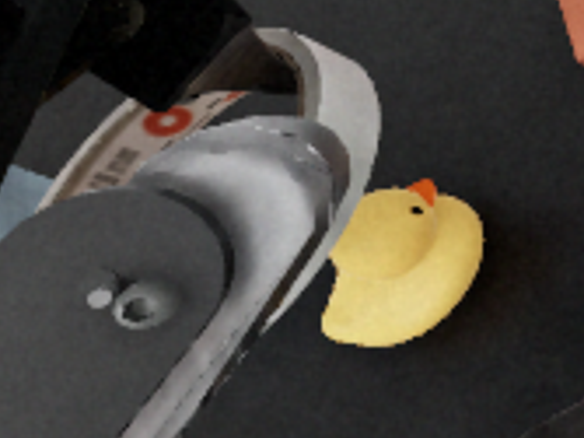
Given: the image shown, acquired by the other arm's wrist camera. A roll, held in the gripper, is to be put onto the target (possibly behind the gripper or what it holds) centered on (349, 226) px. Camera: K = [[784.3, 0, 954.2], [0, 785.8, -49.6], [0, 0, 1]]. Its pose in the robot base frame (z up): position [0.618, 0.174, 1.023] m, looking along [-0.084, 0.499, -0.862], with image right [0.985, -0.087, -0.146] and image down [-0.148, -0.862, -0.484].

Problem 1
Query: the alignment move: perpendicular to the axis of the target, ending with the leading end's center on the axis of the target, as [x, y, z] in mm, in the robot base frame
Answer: [-1.7, 1.8, 0.0]
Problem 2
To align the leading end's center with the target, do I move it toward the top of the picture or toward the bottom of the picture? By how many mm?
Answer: 1.2 mm up
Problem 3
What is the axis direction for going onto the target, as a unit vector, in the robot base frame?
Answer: [0.00, 0.00, -1.00]
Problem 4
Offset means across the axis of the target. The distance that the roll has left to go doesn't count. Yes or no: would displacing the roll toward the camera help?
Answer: No
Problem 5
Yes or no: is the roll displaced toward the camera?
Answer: Yes
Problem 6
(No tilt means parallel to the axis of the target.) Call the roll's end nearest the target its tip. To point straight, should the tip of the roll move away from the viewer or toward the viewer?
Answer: away
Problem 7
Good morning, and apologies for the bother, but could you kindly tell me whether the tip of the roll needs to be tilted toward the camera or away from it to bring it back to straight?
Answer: Away
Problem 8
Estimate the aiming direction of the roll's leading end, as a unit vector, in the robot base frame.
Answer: [0.12, -0.08, -0.99]
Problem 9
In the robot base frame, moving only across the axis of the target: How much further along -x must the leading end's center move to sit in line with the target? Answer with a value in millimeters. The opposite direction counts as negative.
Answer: 1.7
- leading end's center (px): (235,205)
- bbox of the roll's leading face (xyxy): [79, 55, 383, 397]
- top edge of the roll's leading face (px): (333,53)
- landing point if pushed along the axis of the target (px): (352,231)
